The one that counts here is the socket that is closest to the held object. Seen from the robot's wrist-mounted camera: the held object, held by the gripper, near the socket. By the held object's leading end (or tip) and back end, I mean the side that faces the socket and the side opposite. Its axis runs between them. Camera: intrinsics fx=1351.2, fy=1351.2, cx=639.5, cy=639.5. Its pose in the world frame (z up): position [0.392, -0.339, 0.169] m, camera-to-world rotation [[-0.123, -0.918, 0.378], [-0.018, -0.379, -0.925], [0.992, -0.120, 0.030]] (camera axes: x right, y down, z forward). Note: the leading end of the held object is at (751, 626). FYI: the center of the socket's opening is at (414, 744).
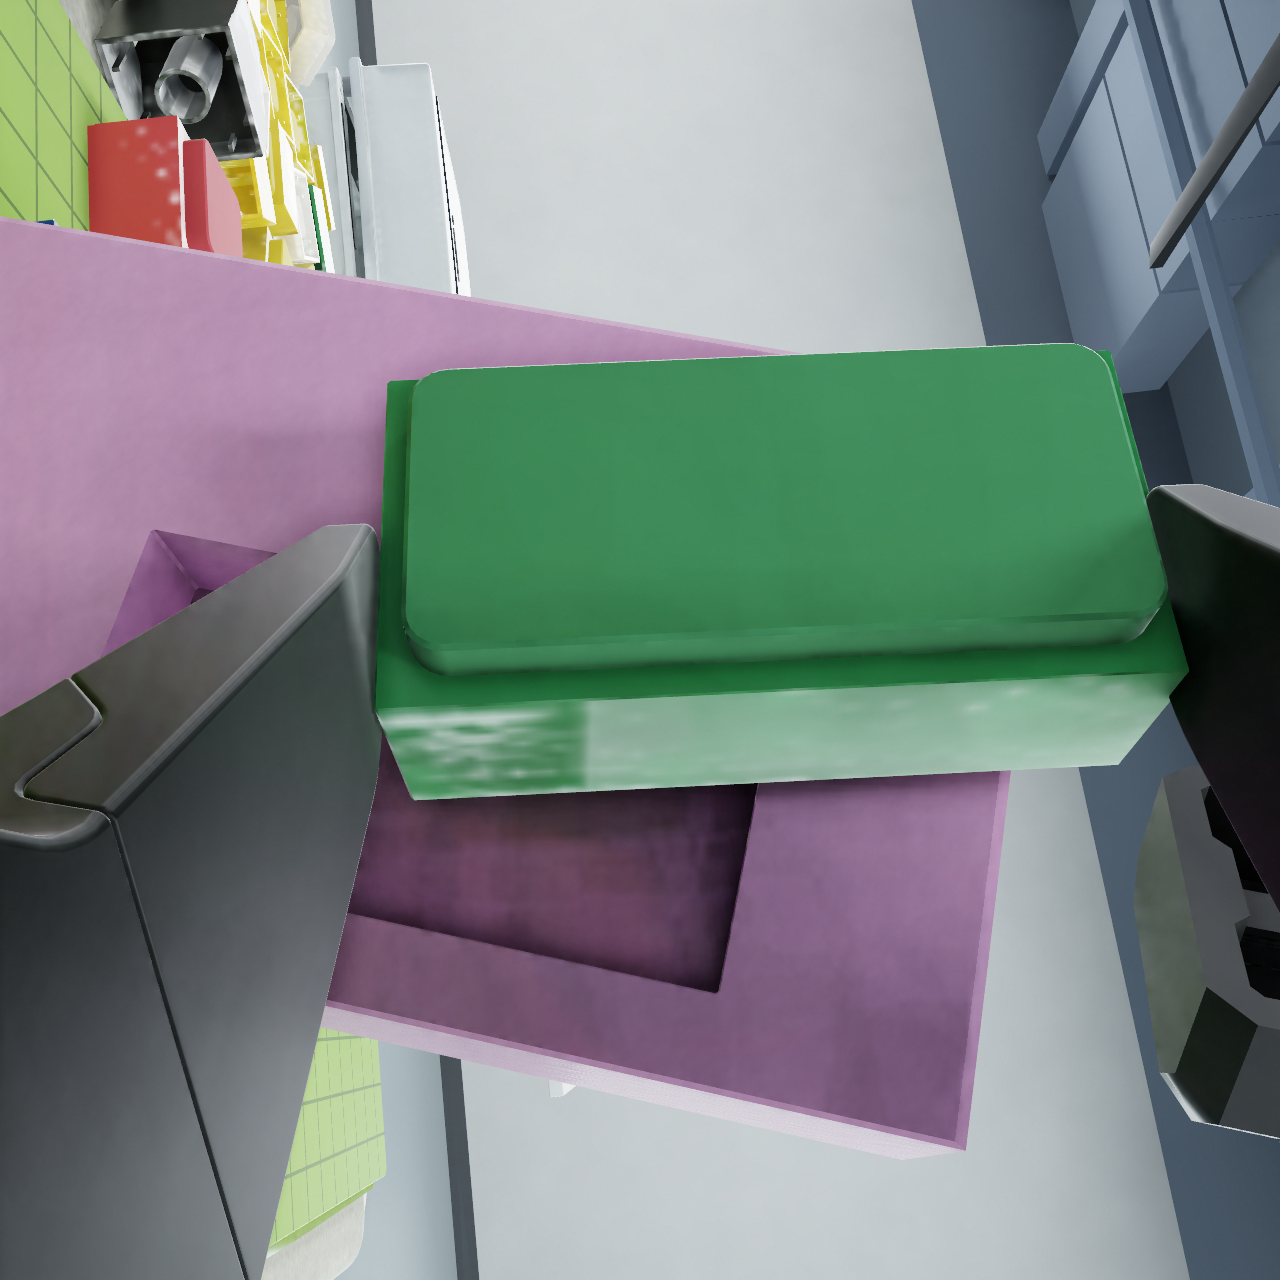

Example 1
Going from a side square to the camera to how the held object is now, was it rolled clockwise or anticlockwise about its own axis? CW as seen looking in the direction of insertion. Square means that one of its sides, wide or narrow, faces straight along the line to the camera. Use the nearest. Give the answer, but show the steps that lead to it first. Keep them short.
Across its leading end, its midline runs from (415, 642) to (1084, 611)
Square to the camera, that would run from (425, 576) to (1091, 679)
So it's rolled about 13° anticlockwise
So: anticlockwise
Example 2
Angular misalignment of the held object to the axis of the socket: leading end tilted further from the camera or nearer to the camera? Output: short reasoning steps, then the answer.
If it were straight, the held object would be seen about 23° from end-on
It's seen about 29° from end-on
Its back end leans 29 - 23 = 6° further from the camera, so its leading end points nearer to the camera
So: nearer
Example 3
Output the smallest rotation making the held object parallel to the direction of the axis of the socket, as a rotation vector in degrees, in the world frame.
[-2, 0, 5]
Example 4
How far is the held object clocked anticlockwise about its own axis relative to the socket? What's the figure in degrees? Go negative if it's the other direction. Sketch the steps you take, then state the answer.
Across its leading end, its midline runs from (415, 642) to (1084, 611)
Matched to the socket, that would run from (429, 565) to (1091, 691)
So it's rolled about 15° anticlockwise
So: 15
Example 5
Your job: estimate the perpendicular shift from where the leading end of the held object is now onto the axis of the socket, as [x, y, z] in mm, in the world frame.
[-6.4, 0.0, -33.1]
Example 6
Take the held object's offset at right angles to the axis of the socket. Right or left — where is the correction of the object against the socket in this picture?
Left
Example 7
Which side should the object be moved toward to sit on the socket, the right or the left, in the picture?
left
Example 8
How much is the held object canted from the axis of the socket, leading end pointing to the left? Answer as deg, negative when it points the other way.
2
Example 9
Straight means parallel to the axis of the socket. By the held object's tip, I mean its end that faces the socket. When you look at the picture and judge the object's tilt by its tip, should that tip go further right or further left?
The tip should go further right.
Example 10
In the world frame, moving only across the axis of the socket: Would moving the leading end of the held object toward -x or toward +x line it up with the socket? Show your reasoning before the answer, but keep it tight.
Move to the right ≈ -33.4 mm, along [0.04, 0.00, 1.00]
Move further from the camera ≈ -4.9 mm, along [1.00, 0.00, -0.04]
x: -33.4 × 0.04 + -4.9 × 1.0 = -6.2 mm
So: -x
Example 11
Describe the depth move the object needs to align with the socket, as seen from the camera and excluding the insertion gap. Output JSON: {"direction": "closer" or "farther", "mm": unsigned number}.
{"direction": "closer", "mm": 4.9}
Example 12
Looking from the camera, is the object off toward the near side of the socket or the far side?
Far side
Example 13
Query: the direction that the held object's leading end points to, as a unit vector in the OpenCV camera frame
[0.00, 0.47, 0.89]
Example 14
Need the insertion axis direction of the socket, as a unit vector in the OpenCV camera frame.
[0.02, 0.38, 0.93]
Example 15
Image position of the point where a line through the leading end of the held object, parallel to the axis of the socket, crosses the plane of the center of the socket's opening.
(749, 640)
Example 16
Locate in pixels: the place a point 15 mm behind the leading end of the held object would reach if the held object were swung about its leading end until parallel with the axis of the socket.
(762, 558)
